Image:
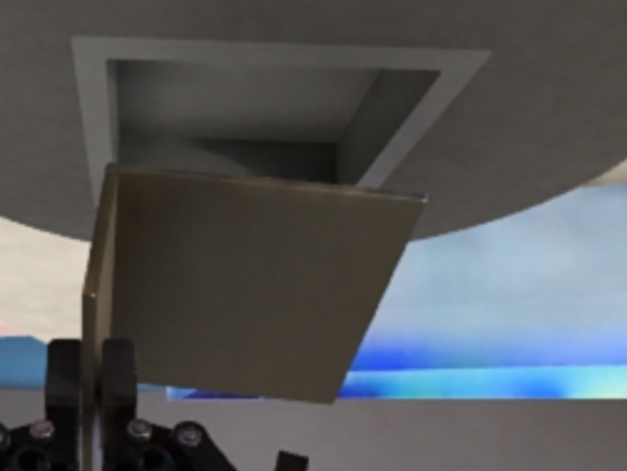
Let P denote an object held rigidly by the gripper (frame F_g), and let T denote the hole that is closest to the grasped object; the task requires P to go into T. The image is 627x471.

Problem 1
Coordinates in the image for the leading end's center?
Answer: (236, 296)
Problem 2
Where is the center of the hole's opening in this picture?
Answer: (244, 148)
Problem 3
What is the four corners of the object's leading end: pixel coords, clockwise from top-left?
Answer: (106, 160), (427, 191), (332, 398), (99, 372)
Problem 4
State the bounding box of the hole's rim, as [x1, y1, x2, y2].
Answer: [105, 58, 443, 209]
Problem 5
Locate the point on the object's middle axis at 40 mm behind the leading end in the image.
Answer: (237, 431)
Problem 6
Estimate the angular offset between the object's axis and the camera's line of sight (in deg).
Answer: 48°
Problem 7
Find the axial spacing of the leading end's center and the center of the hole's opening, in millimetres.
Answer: 42.4 mm
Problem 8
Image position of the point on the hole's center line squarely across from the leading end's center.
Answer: (243, 297)
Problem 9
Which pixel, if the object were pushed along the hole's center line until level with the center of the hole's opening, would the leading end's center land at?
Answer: (237, 147)
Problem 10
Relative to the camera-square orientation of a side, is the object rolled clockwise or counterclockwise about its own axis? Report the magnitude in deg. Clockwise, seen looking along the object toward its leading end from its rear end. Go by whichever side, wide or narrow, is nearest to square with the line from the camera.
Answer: clockwise, 9°
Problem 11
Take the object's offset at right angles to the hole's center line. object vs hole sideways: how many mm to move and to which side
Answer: 2.0 mm, right
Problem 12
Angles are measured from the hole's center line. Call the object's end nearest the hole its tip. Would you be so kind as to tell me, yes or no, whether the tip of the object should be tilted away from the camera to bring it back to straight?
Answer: No
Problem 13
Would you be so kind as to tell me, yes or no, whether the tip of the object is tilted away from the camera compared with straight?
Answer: Yes
